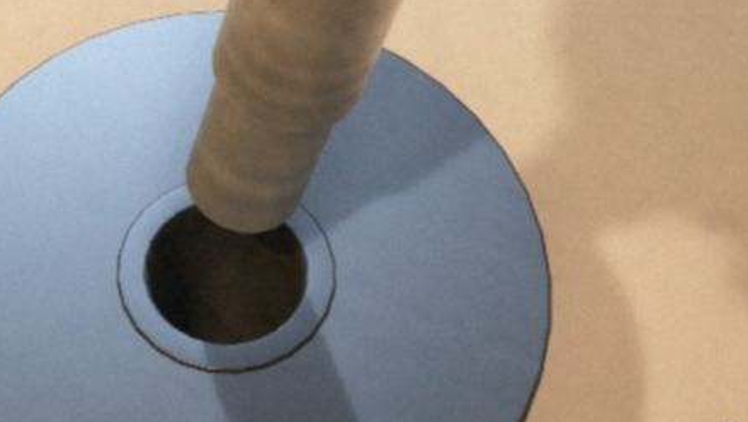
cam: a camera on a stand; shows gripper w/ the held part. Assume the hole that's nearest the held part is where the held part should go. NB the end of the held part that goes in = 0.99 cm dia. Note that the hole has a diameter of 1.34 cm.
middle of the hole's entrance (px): (225, 271)
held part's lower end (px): (241, 185)
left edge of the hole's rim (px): (145, 270)
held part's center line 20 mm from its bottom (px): (290, 60)
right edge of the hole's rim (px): (306, 271)
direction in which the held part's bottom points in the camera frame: [-0.09, 0.57, 0.82]
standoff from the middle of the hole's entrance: 8.9 mm
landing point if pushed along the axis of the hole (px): (241, 236)
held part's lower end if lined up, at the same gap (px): (225, 221)
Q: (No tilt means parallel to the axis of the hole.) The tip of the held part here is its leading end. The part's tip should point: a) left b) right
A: b
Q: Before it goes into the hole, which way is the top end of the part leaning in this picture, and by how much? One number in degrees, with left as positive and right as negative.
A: -10.8°
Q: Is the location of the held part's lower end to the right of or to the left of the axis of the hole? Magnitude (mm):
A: right, 1.4 mm
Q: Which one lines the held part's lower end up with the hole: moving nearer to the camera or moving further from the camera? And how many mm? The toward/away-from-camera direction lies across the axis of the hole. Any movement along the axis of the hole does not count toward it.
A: nearer, 3.4 mm
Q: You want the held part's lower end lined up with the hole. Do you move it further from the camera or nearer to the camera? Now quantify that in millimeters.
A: nearer, 3.4 mm
